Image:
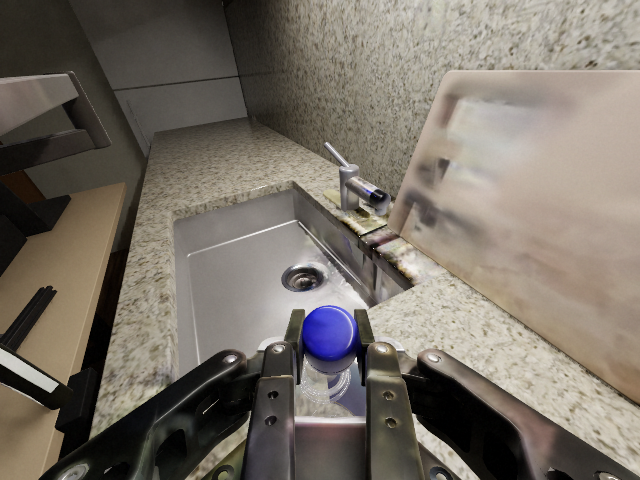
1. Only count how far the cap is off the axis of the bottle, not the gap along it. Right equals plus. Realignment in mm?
-6 mm
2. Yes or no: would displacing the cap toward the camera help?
No
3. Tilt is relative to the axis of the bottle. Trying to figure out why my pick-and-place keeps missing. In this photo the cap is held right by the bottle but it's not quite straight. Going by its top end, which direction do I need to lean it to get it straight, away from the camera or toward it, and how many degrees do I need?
Away from the camera, 10°
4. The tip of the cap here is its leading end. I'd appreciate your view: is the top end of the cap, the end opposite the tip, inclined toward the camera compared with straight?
Yes
